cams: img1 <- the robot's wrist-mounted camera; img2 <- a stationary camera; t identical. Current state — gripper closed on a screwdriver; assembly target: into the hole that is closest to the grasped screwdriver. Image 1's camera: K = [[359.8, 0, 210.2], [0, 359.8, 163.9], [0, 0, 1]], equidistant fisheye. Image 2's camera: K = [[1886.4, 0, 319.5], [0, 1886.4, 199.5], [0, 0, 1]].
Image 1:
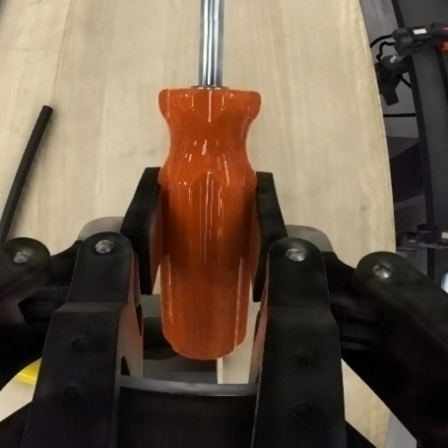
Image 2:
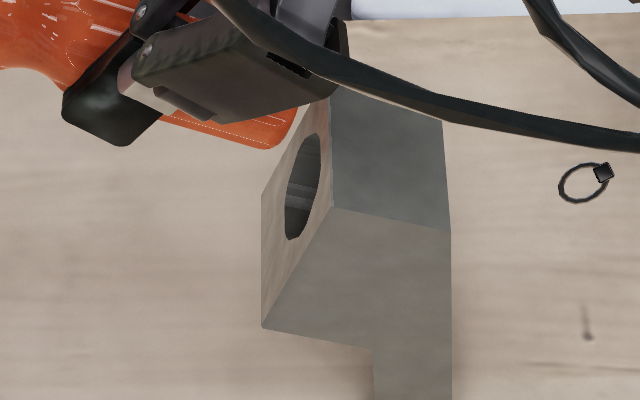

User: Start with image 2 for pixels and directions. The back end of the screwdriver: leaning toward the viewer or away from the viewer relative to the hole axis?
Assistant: away
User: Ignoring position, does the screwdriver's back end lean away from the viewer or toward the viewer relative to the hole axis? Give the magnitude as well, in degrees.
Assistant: 2° away
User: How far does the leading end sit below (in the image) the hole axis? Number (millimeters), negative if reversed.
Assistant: -21.7
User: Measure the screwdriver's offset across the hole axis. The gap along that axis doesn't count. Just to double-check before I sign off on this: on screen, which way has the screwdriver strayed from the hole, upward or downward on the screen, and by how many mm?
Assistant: Upward, 21.7 mm
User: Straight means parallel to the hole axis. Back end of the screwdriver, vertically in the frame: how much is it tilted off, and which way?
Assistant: 4°, up
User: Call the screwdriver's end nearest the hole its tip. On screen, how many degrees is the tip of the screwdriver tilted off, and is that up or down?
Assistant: 4°, down
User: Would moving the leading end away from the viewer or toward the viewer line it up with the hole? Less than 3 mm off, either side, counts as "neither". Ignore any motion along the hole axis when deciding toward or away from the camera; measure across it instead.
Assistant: toward
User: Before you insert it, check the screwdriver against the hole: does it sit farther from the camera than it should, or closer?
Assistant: Farther
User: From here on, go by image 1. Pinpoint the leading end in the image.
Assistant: (204, 339)
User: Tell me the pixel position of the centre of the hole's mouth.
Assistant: (155, 336)
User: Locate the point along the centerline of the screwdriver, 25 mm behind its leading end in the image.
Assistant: (205, 280)
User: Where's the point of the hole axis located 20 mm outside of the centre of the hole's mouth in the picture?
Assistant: (149, 294)
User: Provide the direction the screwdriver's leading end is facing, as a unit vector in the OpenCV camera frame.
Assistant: [-0.02, 0.98, 0.19]
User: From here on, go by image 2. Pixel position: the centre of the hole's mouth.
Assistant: (302, 186)
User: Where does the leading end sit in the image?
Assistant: (291, 103)
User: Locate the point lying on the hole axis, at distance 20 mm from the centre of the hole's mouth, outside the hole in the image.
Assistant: (232, 171)
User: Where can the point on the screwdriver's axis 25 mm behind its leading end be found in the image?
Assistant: (205, 76)
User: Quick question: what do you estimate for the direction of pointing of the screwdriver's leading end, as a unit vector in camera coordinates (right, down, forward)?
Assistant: [0.93, 0.27, 0.24]
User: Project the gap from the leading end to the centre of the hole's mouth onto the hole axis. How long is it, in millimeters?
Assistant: 6.6 mm
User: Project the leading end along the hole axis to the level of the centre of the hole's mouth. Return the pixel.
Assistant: (313, 108)
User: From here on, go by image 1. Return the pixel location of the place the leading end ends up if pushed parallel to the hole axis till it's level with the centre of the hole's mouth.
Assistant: (205, 352)
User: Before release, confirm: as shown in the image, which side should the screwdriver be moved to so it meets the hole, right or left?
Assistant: Left
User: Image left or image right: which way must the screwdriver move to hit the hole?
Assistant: Image left
